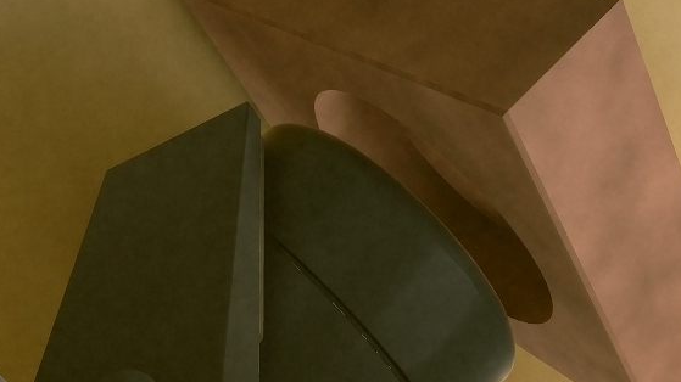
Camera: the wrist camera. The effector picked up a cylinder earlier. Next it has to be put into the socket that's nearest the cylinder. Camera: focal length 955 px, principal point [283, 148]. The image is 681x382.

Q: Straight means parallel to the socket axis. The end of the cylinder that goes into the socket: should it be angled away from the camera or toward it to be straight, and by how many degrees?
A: Toward the camera, 3.2°

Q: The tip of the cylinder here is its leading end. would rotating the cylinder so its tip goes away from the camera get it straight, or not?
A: no

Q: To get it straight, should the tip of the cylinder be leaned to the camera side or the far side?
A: Lean it 3.2° to the camera side.

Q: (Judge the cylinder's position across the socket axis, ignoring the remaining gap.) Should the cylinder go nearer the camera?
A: No
